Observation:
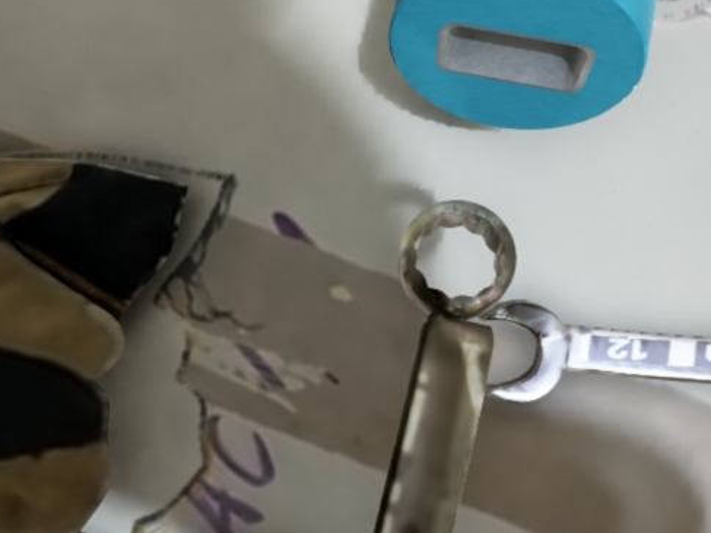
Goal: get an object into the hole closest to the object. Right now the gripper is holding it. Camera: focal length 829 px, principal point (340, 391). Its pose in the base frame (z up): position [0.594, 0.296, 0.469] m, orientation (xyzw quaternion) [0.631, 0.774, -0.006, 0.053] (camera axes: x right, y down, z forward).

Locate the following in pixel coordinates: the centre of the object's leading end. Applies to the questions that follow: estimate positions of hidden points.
(467, 206)
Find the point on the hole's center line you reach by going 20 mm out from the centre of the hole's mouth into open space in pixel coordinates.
(495, 149)
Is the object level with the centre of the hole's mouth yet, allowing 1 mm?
No
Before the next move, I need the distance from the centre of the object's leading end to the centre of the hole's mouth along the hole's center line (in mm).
32
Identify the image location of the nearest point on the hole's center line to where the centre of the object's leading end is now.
(484, 204)
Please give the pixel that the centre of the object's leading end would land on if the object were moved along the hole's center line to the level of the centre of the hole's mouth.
(495, 62)
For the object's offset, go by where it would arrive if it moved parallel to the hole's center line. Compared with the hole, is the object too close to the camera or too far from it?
Too far
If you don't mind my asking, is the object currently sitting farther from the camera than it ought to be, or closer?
farther
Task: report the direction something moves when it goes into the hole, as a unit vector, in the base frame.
[-0.96, 0.00, -0.29]
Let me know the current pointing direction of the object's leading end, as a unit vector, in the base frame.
[-0.98, 0.01, -0.22]
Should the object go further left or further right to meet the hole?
right
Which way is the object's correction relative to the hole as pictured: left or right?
Right
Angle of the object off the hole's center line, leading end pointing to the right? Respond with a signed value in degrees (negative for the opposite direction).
+1
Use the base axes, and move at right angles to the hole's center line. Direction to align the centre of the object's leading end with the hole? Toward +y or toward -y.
+y
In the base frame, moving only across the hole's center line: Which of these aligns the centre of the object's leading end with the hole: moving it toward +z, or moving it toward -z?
+z
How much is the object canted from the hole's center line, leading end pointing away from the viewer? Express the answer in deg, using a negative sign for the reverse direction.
-4
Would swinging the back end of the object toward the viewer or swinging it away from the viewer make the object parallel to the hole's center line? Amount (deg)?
4° toward
